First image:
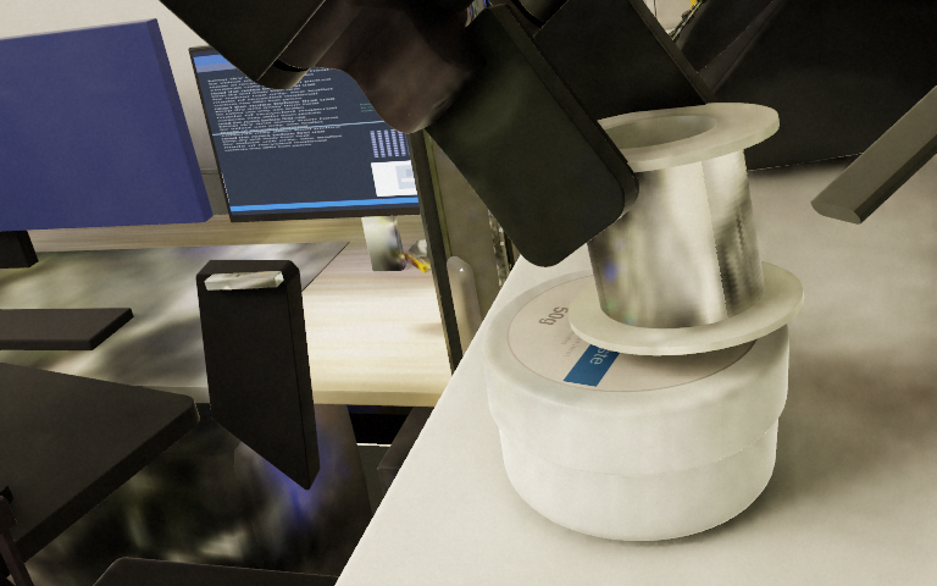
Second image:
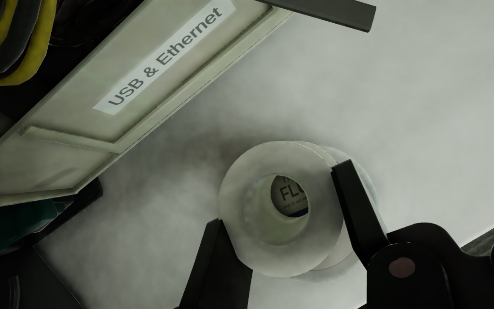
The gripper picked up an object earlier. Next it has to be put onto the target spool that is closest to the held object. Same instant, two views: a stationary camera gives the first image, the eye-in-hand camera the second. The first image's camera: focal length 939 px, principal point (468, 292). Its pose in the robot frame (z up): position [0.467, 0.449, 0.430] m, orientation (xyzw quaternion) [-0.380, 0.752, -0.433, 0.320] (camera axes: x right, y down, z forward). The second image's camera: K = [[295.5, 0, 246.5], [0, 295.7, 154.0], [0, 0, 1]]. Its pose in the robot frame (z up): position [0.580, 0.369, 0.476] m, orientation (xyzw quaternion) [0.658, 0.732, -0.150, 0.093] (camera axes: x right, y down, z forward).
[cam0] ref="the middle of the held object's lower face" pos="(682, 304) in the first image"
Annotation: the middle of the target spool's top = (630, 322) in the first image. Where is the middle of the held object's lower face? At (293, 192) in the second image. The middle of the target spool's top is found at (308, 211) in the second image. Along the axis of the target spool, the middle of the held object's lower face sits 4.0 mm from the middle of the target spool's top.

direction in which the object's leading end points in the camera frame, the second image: [0.35, -0.02, 0.94]
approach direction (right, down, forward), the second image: [0.33, 0.10, 0.94]
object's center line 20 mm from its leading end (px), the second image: (282, 200)
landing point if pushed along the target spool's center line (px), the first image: (683, 323)

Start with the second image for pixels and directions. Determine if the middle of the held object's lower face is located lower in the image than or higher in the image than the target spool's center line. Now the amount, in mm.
8.3 mm higher

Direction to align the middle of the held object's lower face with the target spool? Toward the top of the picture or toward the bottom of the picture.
down
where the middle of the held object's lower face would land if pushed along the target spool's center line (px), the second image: (295, 192)
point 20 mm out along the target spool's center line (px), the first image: (621, 224)

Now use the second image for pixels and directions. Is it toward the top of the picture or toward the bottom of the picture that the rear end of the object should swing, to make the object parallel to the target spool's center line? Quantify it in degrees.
7 degrees up

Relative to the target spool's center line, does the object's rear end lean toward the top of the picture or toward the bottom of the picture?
down

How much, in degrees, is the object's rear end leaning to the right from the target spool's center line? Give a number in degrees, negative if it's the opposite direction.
-1

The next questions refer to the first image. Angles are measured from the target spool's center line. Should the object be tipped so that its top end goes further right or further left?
right

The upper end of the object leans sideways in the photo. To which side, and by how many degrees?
Left, 4°
